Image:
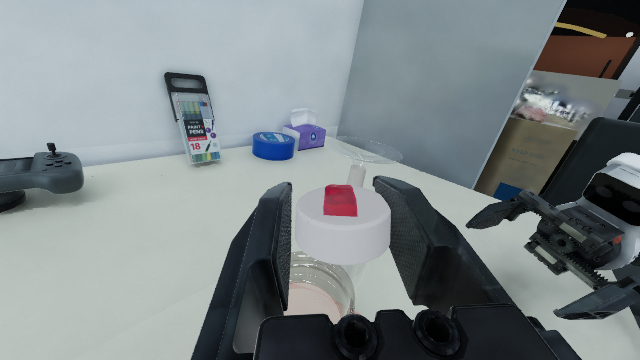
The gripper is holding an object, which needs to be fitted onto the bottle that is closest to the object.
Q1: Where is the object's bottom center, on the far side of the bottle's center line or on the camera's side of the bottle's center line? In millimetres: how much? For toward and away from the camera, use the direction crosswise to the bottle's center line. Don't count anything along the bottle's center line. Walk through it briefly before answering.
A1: Bottom at (342, 232), bottle at (307, 285)
Gap along the axis ≈ 9.8 mm
Pushed straight on, it lands at (337, 250)
Its miss has a component of 41.2 px away from the camera
Scale that way ≈ 1.85 px/mm
Offset = 41.2 / 1.85 = 22.3 mm
Final answer: 22.3 mm to the far side
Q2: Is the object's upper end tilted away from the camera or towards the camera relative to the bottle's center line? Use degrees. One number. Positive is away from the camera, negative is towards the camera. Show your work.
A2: Bottom at (342, 232)
10 mm back along its center line: (342, 211)
If it were straight, that would be at (346, 213)
The difference has a component of 0.6 px away from the camera
At about 1.28 px/mm, that's 0.6 / 1.28 = 0.5 mm
Its upper end leans asin(0.5 / 10) = 3° that way, so its bottom points towards the camera
Final answer: 3
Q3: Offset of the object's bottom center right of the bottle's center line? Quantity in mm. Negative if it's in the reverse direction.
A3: 8.8
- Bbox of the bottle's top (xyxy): [257, 250, 355, 336]
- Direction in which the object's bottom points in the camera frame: [0.02, 0.93, 0.35]
